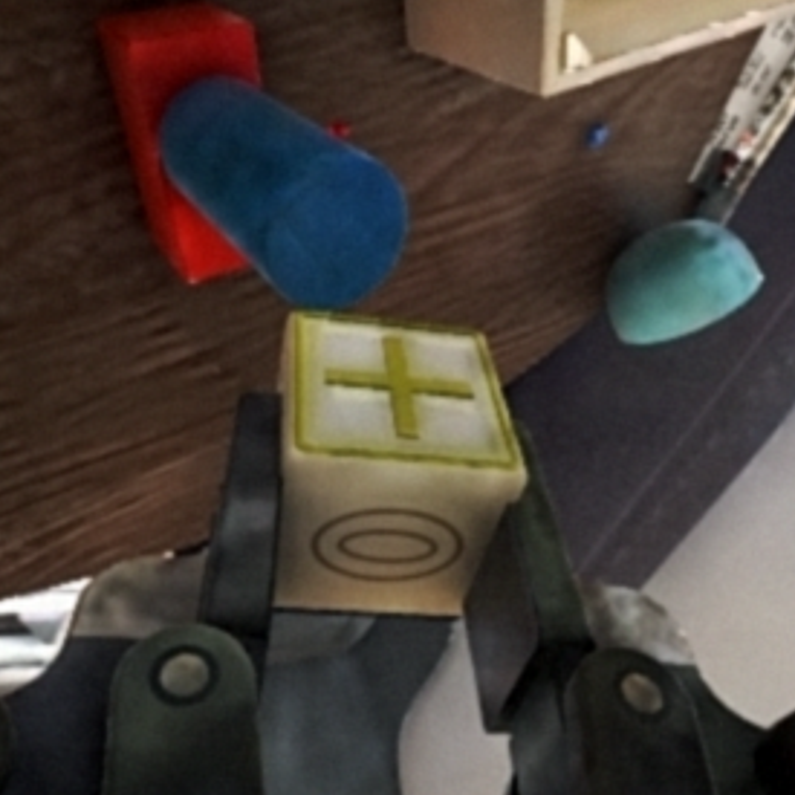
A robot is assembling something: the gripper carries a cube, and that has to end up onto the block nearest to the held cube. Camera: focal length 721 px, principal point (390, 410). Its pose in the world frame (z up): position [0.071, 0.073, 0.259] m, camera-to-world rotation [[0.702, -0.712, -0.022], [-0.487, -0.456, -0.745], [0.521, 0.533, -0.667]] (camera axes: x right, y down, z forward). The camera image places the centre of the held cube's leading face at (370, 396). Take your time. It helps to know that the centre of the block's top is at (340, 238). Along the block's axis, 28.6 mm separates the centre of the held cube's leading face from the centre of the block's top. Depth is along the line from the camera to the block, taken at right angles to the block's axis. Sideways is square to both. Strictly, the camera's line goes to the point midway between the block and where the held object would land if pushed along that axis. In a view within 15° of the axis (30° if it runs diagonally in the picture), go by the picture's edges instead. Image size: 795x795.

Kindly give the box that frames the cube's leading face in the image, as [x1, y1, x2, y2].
[267, 300, 486, 473]
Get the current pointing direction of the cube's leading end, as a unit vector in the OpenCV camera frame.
[-0.07, -0.65, 0.76]
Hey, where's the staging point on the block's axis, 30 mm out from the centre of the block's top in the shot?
(434, 311)
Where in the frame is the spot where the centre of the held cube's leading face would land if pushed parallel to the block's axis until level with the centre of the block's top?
(293, 315)
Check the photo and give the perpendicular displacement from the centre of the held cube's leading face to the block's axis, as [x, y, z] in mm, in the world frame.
[16.1, 4.5, 0.0]
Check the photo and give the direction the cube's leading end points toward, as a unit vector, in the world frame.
[0.40, -0.24, -0.89]
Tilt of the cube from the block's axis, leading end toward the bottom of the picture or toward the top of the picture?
Up
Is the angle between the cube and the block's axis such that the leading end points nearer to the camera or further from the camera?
Further
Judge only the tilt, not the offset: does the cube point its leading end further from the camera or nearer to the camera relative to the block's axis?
Further
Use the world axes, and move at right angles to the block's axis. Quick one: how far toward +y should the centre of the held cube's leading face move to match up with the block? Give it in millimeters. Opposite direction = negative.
4.5
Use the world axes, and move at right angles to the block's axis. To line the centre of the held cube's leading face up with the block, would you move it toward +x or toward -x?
+x
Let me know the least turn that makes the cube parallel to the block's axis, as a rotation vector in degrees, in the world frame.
[14, 24, 0]
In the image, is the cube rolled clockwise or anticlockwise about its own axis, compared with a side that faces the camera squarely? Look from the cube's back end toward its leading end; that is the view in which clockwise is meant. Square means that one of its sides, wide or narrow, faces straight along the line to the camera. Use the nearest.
Clockwise
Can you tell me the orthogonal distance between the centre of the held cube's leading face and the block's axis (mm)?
16.7
